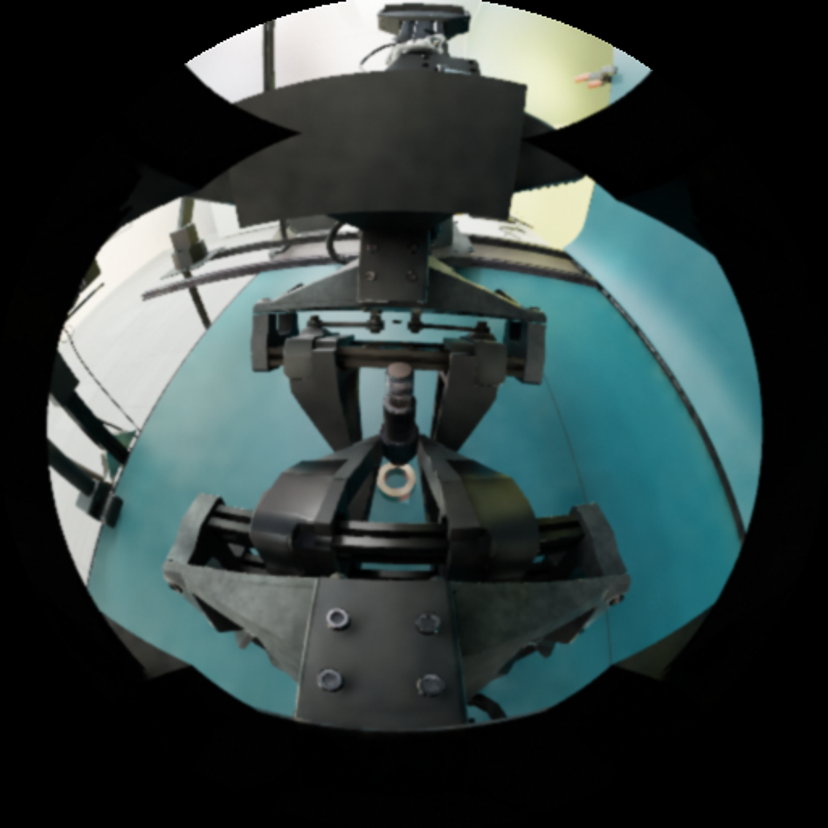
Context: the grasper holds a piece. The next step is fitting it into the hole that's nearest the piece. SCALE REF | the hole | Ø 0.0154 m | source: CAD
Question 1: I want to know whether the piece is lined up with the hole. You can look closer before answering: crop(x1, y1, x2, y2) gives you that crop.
crop(310, 370, 480, 540)
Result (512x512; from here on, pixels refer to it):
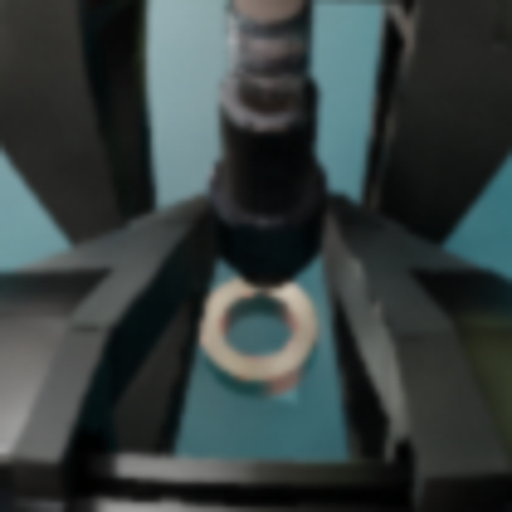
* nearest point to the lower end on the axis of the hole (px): (255, 278)
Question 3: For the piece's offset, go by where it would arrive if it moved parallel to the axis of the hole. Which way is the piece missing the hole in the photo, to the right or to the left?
It's missing it to the right.
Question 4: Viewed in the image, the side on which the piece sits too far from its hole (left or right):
Right
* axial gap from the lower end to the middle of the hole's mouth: 20.5 mm
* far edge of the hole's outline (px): (256, 293)
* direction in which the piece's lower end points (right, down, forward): [-0.04, 0.66, 0.75]
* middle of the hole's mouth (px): (258, 325)
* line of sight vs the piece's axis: 32°
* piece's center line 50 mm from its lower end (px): (267, 84)
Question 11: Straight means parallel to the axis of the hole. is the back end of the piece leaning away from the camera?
yes
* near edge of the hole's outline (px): (259, 358)
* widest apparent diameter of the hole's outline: 74 px
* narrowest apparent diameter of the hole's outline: 65 px
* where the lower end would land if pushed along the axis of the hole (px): (268, 316)
